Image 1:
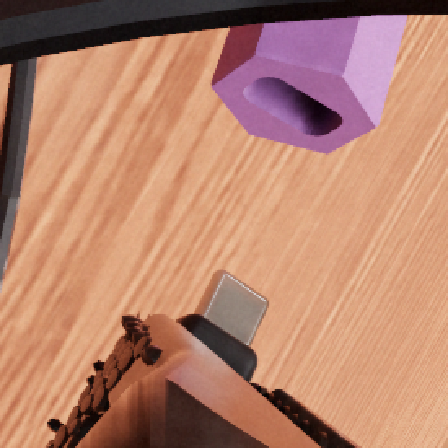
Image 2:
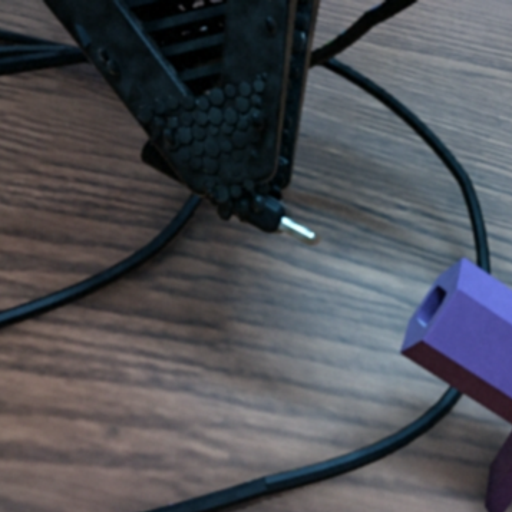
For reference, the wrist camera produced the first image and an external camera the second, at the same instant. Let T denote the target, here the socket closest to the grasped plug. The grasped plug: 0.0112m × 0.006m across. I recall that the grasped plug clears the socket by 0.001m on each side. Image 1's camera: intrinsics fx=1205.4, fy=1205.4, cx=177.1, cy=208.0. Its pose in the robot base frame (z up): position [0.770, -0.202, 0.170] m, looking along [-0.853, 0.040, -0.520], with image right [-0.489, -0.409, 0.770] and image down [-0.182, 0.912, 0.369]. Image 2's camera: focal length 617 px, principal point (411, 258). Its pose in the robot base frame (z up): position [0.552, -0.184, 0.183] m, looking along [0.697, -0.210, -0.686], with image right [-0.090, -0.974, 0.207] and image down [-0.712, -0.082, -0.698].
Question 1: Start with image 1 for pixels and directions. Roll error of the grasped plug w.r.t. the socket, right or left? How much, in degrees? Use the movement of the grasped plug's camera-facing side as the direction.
0 deg
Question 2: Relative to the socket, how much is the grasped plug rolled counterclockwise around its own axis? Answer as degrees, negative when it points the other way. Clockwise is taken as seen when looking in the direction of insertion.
0
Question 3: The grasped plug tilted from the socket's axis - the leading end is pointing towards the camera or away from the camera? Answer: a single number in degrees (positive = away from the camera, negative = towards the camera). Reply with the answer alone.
-1
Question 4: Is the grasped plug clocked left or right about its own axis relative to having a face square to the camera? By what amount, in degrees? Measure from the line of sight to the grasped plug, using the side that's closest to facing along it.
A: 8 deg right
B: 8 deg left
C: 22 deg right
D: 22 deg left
C
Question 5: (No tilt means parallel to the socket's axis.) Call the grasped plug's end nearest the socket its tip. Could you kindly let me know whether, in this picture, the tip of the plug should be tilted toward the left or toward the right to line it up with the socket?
The tip should be tilted toward the left.
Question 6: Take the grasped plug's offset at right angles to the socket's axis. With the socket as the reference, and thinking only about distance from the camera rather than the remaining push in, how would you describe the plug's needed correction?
Closer to the camera
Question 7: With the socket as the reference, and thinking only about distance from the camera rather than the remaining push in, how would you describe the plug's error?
Further from the camera than the target
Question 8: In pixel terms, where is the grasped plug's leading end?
(244, 284)
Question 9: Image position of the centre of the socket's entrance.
(292, 107)
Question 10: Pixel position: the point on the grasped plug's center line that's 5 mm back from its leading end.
(227, 318)
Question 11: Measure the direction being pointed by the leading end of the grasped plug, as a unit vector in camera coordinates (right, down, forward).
[0.42, -0.81, 0.40]
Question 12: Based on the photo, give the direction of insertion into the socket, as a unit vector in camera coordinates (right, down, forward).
[0.29, -0.85, 0.43]
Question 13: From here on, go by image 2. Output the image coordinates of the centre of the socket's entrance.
(431, 305)
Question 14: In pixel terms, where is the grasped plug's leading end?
(317, 242)
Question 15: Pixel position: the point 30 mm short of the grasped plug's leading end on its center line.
(176, 163)
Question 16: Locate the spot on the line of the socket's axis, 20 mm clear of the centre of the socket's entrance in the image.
(346, 249)
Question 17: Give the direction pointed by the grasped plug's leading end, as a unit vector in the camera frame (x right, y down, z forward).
[0.87, 0.49, 0.04]
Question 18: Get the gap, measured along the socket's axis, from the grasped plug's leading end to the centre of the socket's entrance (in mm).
25 mm
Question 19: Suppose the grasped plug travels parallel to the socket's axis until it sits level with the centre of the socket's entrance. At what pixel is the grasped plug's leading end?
(427, 313)
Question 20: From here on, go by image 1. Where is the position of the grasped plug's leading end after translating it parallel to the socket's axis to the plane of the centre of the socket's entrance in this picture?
(294, 116)
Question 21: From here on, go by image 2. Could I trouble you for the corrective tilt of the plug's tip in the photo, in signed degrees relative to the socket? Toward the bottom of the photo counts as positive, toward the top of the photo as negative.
+4°
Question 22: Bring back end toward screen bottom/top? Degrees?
Toward screen top, 4°
